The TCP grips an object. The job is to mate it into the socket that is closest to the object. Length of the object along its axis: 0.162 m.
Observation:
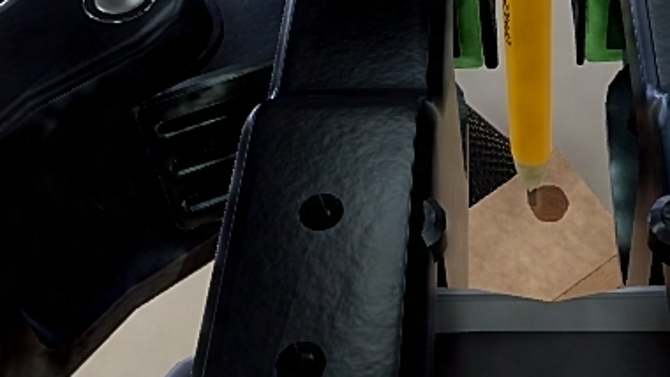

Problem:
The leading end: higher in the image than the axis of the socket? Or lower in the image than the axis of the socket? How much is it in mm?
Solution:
1.6 mm lower
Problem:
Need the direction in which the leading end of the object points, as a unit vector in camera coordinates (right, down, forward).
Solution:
[0.10, 0.54, 0.83]
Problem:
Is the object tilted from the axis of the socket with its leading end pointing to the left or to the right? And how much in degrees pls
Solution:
1° left
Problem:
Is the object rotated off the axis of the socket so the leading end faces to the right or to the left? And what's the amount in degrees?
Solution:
1° left
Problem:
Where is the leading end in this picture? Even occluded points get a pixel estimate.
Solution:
[532, 204]
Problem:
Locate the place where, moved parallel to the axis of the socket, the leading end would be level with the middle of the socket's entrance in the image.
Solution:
[533, 211]
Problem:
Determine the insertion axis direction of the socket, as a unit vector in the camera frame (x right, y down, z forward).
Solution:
[0.12, 0.41, 0.90]
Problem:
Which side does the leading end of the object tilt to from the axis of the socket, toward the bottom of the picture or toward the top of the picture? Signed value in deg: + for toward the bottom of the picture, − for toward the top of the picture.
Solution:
9
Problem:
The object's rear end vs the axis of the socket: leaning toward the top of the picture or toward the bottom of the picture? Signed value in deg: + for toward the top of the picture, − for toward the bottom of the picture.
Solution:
9
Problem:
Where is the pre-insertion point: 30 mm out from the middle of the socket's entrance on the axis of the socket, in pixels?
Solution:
[547, 162]
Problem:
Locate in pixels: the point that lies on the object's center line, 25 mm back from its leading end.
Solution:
[531, 151]
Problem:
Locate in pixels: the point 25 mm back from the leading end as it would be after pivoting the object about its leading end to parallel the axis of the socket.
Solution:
[529, 170]
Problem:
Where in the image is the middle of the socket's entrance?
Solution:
[549, 203]
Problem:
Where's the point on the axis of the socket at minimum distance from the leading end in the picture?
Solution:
[548, 196]
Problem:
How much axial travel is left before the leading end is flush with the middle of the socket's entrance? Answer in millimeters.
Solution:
Can't tell exactly when looking along the axis: roughly 0 to 22 mm. A look from the side would help.
